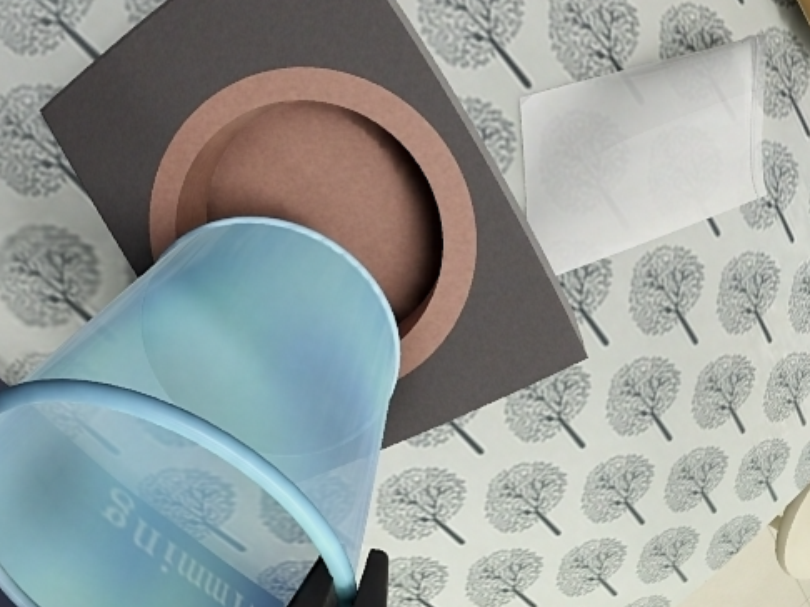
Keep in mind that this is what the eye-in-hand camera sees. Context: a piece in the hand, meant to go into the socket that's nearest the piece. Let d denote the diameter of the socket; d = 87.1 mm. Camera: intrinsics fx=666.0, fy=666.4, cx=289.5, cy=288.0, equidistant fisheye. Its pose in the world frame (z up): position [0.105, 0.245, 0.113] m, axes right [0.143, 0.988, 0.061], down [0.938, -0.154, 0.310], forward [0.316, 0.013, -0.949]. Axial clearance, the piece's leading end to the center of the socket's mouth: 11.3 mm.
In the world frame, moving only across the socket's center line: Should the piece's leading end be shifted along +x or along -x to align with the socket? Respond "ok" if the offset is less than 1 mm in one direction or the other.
-x

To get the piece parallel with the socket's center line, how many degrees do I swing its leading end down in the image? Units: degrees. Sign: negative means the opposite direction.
7

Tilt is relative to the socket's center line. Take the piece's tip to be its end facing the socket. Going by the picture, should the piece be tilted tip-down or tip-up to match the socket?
tip-down

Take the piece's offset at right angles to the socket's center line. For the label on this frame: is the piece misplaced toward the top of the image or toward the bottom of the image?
Bottom

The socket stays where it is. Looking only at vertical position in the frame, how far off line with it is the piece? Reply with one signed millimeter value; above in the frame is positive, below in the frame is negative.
-31.1 mm

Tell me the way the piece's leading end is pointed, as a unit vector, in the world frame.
[-0.07, 0.31, -0.95]

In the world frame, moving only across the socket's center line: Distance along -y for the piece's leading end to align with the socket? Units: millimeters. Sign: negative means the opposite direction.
-12.5

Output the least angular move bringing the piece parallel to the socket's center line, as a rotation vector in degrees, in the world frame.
[2, -7, -2]

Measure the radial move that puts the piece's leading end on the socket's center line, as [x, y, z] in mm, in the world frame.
[-29.7, 12.5, 2.8]

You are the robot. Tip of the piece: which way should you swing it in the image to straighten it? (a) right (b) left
a
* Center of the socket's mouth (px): (301, 241)
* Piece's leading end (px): (264, 345)
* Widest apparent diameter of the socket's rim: 278 px
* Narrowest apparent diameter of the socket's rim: 259 px
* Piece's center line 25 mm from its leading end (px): (240, 387)
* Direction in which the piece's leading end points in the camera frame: [0.24, -0.40, 0.88]
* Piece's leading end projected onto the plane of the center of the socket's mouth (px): (275, 332)
